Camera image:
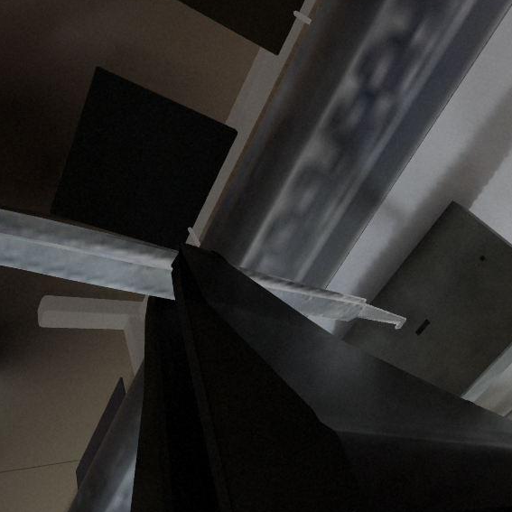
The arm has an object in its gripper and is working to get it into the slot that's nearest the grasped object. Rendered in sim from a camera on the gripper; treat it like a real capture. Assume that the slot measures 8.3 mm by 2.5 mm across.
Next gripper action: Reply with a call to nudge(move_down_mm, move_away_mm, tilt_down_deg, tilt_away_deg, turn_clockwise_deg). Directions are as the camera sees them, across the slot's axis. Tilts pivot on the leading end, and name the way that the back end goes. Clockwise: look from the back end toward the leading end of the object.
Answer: nudge(0.1, -3.1, 0, 3, -1)
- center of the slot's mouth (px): [422, 327]
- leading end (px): [403, 323]
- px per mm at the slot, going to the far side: 1.9
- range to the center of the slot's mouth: 20.8 cm
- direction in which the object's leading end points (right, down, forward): [0.63, 0.22, 0.74]
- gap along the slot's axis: 11 mm
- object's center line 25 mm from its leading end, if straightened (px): [367, 316]
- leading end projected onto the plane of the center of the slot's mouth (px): [416, 326]
